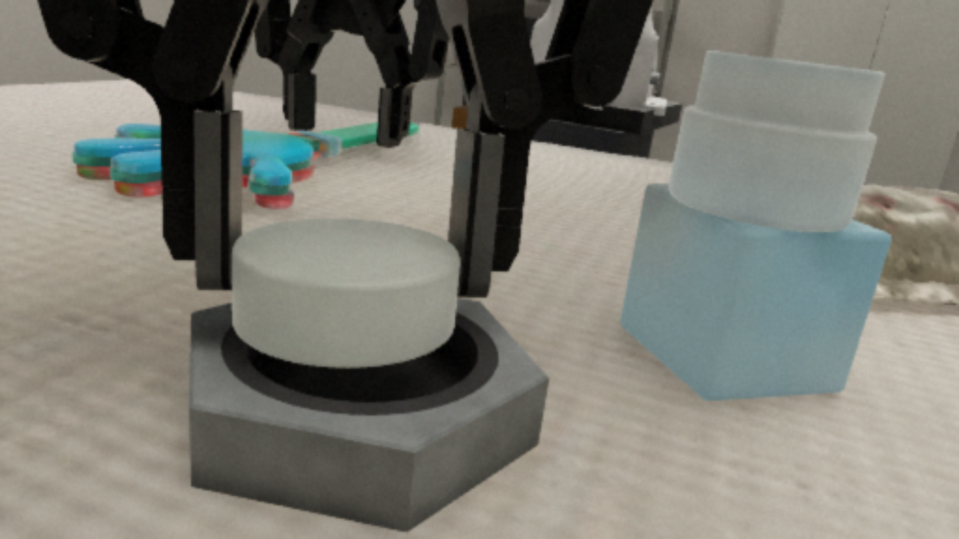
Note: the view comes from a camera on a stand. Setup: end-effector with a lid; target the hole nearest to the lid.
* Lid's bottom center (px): (346, 320)
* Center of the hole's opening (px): (364, 342)
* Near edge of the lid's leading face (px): (341, 369)
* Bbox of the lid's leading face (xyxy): [232, 283, 454, 369]
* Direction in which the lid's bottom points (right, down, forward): [-0.09, 0.95, 0.31]
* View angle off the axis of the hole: 64°
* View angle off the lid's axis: 67°
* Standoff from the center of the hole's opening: 4 mm
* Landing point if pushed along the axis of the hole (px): (345, 337)
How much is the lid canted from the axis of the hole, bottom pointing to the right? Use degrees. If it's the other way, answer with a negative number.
1
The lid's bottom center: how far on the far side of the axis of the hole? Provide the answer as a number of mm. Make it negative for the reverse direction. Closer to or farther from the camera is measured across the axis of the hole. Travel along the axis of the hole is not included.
2
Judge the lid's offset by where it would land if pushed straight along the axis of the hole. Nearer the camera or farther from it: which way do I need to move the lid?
Nearer the camera.
